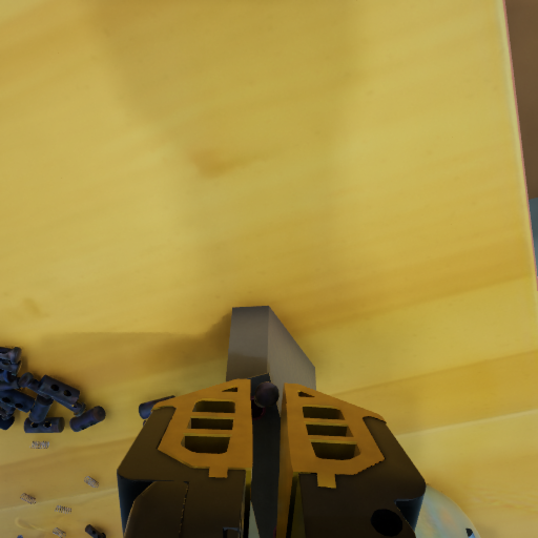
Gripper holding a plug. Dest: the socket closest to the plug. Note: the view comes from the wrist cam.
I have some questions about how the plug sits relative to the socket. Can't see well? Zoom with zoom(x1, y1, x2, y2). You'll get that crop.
zoom(210, 340, 320, 450)
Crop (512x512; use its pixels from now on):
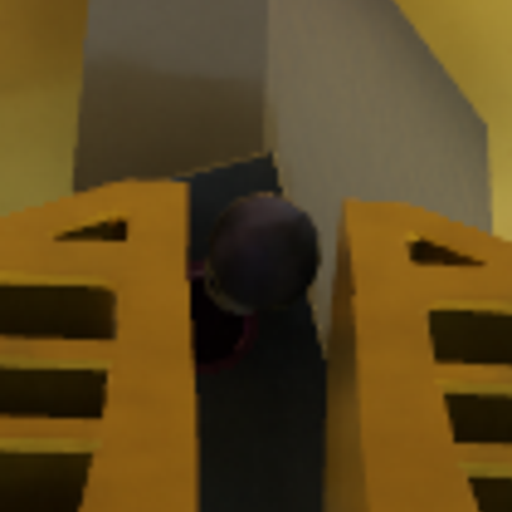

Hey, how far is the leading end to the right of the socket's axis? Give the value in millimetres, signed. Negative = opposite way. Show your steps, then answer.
Leading end at (239, 276), socket at (205, 316)
Gap along the axis ≈ 2.1 mm
Pushed straight in, it lands at (238, 278)
Its miss has a component of 33.4 px to the right
Scale that way ≈ 14.11 px/mm
Offset = 33.4 / 14.11 = 2.4 mm
So: 2.4

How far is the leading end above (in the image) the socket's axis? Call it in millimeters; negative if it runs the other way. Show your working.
Leading end at (239, 276), socket at (205, 316)
Gap along the axis ≈ 2.1 mm
Pushed straight in, it lands at (238, 278)
Its miss has a component of 38.7 px toward the top of the picture
Scale that way ≈ 14.65 px/mm
Offset = 38.7 / 14.65 = 2.6 mm
So: 2.6

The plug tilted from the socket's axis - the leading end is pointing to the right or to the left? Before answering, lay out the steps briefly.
Leading end at (239, 276)
10 mm back along its center line: (254, 261)
If it were straight, that would be at (245, 269)
The difference has a component of 9.7 px to the right
At about 15.01 px/mm, that's 9.7 / 15.01 = 0.6 mm
Its tail end leans asin(0.6 / 10) = 3° that way, so its leading end points to the left
So: left

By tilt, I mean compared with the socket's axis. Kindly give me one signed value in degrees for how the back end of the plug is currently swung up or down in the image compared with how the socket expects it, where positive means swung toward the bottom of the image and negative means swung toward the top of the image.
-3°
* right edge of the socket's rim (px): (250, 316)
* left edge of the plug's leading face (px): (202, 276)
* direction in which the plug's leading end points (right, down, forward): [-0.11, 0.32, 0.94]
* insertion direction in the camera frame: [-0.05, 0.27, 0.96]
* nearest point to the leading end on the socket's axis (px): (205, 315)
